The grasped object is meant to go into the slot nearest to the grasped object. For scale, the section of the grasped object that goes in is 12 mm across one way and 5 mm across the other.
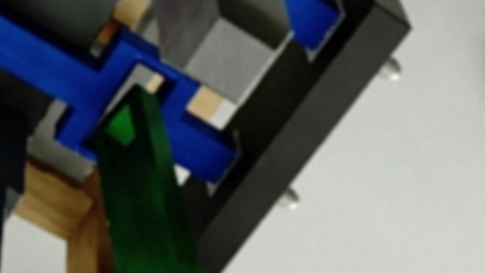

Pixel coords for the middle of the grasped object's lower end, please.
x=122, y=104

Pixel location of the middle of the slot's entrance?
x=127, y=113

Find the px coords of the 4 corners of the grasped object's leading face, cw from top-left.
x=134, y=77, x=149, y=87, x=111, y=130, x=96, y=120

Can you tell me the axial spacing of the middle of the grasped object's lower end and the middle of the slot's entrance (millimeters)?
0.9

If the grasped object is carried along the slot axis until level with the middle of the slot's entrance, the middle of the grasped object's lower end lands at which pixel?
x=122, y=101

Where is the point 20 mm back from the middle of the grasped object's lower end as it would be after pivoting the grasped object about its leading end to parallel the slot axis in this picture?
x=125, y=160

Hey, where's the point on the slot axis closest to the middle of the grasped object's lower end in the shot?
x=127, y=116

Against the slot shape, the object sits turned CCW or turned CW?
CW

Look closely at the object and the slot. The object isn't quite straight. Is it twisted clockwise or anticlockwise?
clockwise

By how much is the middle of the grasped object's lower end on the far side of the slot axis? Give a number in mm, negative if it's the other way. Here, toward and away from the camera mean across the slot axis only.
-2.3

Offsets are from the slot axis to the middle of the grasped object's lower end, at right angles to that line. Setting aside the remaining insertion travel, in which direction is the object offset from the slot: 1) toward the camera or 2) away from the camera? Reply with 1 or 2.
1

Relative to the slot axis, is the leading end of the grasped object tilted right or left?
Left

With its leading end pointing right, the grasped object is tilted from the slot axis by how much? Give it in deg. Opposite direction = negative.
-4.5

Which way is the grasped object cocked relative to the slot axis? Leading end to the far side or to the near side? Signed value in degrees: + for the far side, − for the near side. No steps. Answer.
-3.5

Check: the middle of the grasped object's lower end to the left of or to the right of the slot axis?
Left

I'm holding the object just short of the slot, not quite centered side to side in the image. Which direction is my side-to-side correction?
Rightward.
